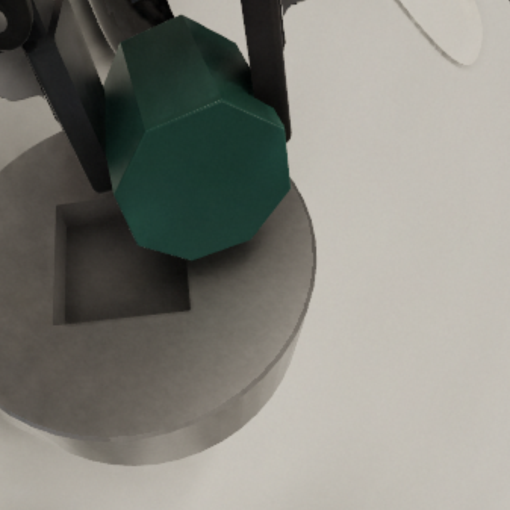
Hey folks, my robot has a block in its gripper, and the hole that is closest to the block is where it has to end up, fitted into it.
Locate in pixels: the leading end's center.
(203, 202)
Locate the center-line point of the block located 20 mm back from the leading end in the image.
(185, 139)
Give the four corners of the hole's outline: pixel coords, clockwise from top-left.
(55, 205), (180, 187), (190, 310), (52, 325)
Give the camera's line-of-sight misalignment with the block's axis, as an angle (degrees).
51 degrees
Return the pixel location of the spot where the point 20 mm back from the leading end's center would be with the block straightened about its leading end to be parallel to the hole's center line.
(200, 146)
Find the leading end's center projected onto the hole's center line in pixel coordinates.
(113, 241)
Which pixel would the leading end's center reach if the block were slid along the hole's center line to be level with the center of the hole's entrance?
(204, 216)
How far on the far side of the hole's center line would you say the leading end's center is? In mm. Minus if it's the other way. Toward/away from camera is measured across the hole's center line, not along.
+6.2
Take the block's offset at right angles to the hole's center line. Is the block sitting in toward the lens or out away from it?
out
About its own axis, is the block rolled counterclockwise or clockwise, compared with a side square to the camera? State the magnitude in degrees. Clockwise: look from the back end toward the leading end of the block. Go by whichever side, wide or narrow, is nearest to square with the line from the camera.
Counterclockwise, 2 degrees
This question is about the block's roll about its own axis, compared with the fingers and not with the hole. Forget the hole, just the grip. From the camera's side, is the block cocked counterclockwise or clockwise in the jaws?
counterclockwise
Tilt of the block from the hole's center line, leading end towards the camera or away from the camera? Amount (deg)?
Towards, 12 degrees
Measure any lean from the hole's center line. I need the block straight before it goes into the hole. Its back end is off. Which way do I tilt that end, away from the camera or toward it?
Toward the camera.
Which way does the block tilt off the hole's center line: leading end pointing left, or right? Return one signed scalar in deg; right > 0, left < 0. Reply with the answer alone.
+8
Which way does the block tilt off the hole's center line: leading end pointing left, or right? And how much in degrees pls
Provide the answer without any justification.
Right, 8 degrees
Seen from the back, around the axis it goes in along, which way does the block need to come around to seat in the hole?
Clockwise
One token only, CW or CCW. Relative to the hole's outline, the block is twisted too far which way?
CCW
